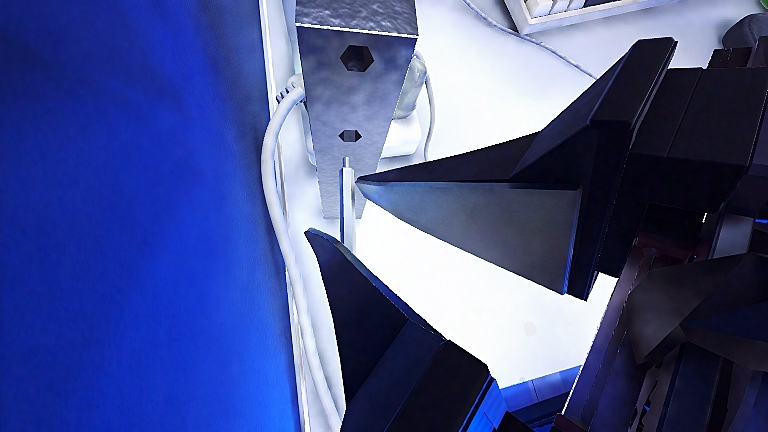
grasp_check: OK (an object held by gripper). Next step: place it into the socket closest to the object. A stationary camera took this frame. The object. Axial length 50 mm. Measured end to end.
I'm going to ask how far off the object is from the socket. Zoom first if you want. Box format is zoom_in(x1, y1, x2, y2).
zoom_in(270, 60, 430, 220)
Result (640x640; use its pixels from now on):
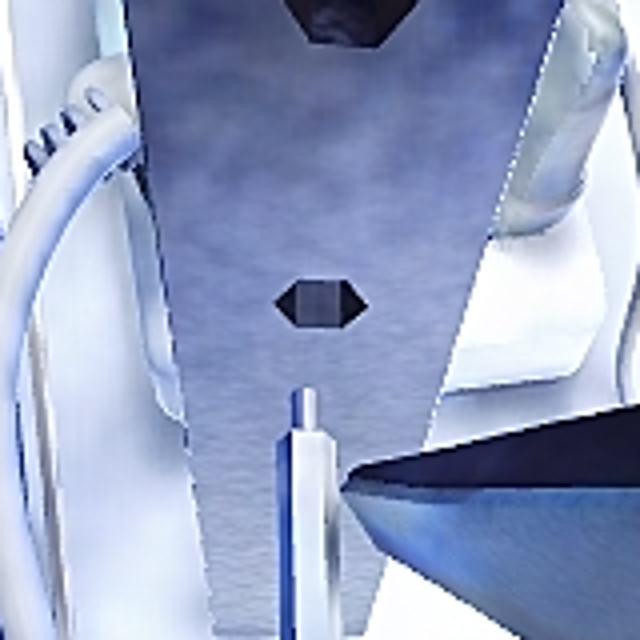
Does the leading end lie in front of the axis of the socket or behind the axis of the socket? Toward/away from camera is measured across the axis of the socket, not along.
In front
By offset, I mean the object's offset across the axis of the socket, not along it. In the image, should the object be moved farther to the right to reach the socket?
Yes
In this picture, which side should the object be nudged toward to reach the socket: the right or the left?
It should be nudged toward the right.
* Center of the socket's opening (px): (321, 305)
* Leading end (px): (305, 393)
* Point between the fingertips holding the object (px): (254, 608)
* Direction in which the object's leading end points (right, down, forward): [-0.06, -0.95, 0.30]
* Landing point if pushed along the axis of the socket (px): (303, 293)
